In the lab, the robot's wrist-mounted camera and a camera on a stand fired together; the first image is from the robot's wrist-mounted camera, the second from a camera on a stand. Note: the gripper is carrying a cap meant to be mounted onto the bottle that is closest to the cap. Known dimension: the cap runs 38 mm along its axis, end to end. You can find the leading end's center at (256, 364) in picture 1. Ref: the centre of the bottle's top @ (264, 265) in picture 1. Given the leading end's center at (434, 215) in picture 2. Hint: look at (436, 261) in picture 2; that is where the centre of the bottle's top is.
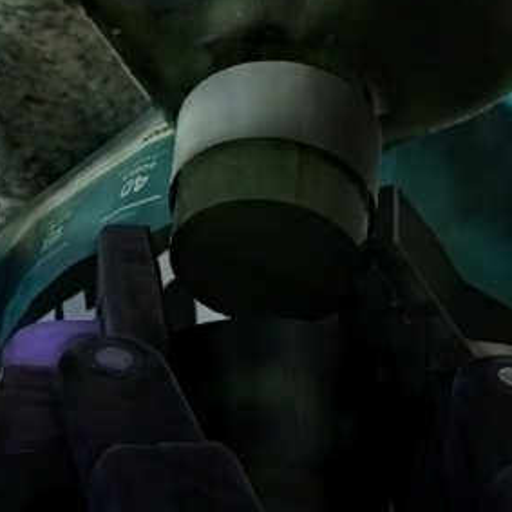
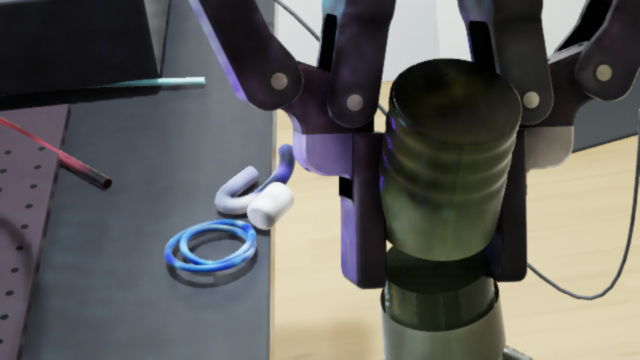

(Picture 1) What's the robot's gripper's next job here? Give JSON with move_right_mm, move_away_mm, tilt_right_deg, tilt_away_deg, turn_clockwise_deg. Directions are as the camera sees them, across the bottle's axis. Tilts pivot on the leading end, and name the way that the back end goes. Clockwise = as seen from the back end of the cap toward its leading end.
{"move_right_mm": -0.1, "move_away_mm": -2.2, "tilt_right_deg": -8, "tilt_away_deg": -14, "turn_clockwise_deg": 0}
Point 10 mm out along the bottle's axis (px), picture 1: (259, 322)
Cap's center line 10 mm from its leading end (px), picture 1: (260, 439)
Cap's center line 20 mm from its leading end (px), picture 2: (445, 155)
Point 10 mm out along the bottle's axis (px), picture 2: (432, 228)
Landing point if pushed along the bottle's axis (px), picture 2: (439, 265)
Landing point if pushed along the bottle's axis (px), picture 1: (264, 275)
